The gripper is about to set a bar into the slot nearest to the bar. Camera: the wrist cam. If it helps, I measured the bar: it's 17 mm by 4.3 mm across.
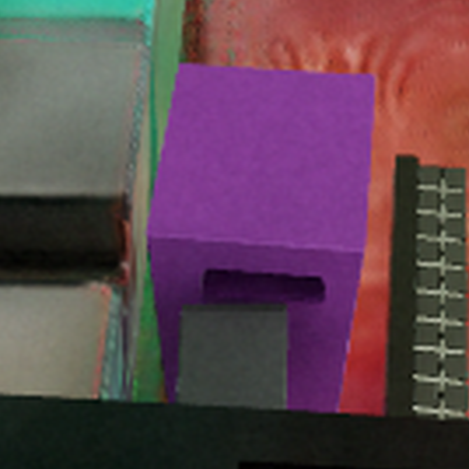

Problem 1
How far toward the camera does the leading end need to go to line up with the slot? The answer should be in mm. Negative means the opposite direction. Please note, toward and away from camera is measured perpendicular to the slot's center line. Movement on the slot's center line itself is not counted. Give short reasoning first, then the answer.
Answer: Leading end at [234, 305], slot at [262, 286]
Gap along the axis ≈ 1.2 mm
Pushed straight in, it lands at [235, 299]
Its miss has a component of 16.3 px away from the camera
Scale that way ≈ 3.84 px/mm
Offset = 16.3 / 3.84 = 4.2 mm
Answer: 4.2
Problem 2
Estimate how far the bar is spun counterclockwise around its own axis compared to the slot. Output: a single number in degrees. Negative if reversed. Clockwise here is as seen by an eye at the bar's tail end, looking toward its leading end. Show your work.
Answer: Across its leading end, its midline runs from [181, 305] to [287, 305]
Matched to the slot, that would run from [181, 304] to [287, 306]
So it's rolled about 2° counterclockwise
Answer: 2
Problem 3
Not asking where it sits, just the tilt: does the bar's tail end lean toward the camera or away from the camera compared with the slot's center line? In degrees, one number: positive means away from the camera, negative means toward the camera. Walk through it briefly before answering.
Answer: Leading end at [234, 305]
10 mm back along its center line: [232, 364]
If it were straight, that would be at [227, 357]
The difference has a component of 8.2 px away from the camera
At about 3.5 px/mm, that's 8.2 / 3.5 = 2.3 mm
Its tail end leans asin(2.3 / 10) = 13° that way, so its leading end points toward the camera
Answer: 13
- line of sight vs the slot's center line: 53°
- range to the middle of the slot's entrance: 15.8 cm
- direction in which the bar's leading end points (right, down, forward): [0.04, -0.97, 0.26]
